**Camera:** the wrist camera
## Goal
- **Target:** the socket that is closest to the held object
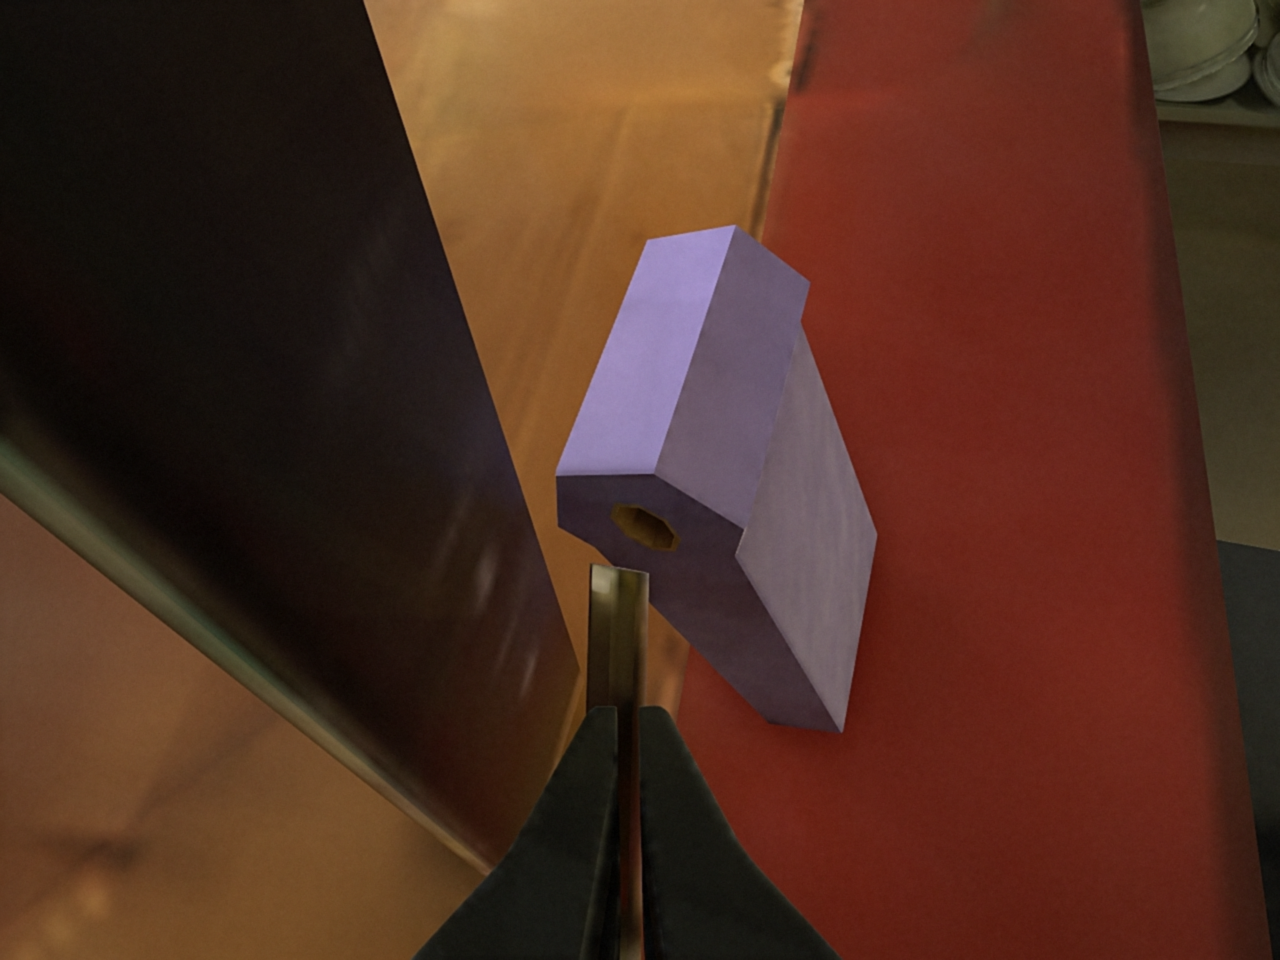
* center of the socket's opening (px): (645, 528)
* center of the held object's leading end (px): (619, 563)
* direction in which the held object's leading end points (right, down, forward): [0.02, -0.99, 0.11]
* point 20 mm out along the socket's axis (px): (598, 671)
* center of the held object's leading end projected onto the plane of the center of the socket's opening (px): (632, 523)
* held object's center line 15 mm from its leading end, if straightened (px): (582, 674)

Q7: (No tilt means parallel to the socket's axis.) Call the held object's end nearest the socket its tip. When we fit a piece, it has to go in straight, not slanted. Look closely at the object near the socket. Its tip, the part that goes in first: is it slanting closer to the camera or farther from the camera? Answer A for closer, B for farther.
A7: A

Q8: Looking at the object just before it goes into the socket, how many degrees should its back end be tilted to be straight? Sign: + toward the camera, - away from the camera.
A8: +23°

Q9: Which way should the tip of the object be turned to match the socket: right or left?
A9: Right

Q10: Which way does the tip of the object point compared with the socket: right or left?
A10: Left

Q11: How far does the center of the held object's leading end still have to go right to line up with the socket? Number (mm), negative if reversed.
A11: +2

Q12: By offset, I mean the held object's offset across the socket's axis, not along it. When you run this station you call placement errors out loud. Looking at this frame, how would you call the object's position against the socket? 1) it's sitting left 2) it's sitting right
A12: 1
